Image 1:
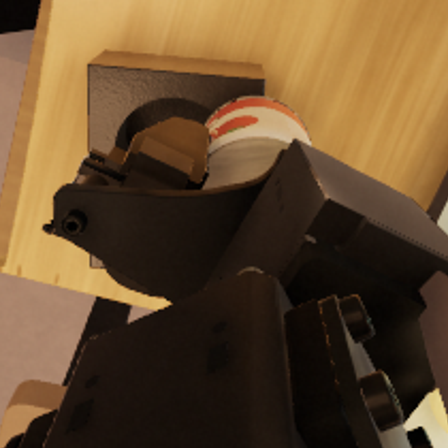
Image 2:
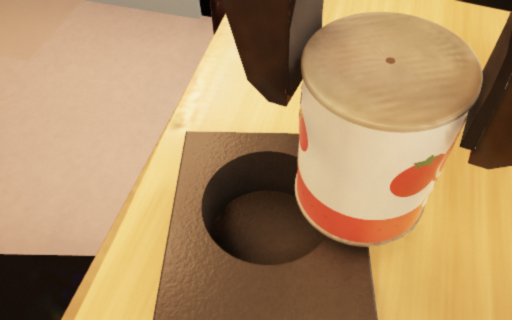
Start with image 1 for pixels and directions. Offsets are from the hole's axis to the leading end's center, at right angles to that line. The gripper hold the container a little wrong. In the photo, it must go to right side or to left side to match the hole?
Left side
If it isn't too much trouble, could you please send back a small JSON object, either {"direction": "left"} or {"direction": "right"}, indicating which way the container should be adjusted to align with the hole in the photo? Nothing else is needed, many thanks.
{"direction": "left"}
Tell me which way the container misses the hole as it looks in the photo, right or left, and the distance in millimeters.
Right, 32 millimeters
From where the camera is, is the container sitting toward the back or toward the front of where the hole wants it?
front
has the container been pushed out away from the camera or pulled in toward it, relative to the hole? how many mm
pulled in toward the camera, 5 mm
